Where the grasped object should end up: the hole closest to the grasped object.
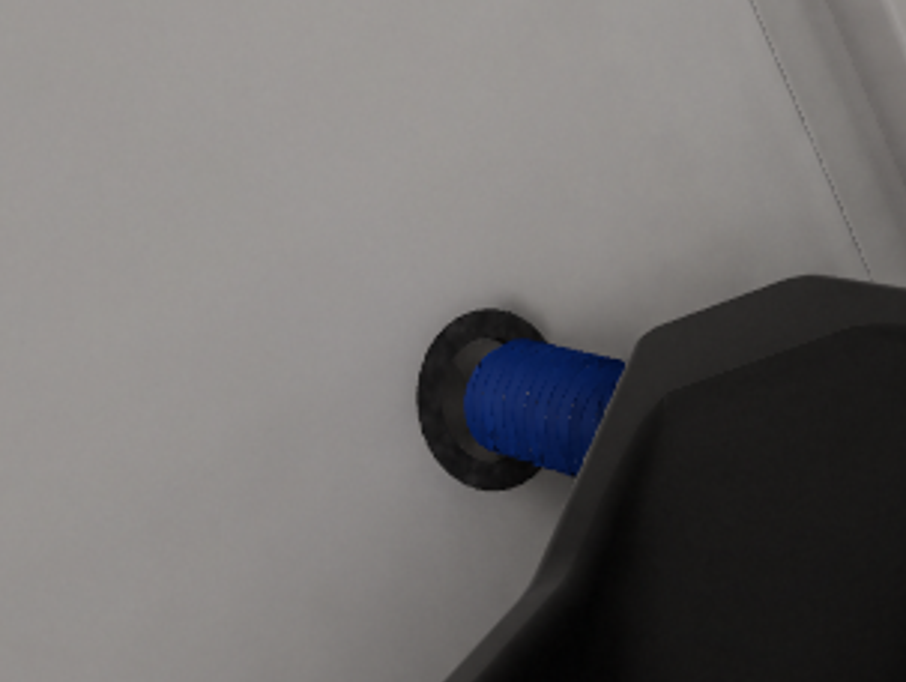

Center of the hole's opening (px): x=493, y=399
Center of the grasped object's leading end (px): x=513, y=395
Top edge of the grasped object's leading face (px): x=514, y=337
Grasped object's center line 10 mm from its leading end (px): x=596, y=418
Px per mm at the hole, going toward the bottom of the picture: 14.3
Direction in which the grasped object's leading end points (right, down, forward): [-0.64, -0.05, 0.77]
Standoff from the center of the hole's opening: 2.4 mm
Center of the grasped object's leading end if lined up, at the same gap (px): x=514, y=397
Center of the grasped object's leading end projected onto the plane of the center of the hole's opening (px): x=493, y=398

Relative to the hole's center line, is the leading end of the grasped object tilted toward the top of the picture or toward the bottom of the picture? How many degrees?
12° up

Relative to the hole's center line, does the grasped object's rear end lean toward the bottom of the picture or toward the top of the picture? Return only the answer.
Down

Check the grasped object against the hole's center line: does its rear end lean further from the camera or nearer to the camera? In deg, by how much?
3° nearer

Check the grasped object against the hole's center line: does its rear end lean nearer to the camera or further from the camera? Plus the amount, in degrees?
3° nearer
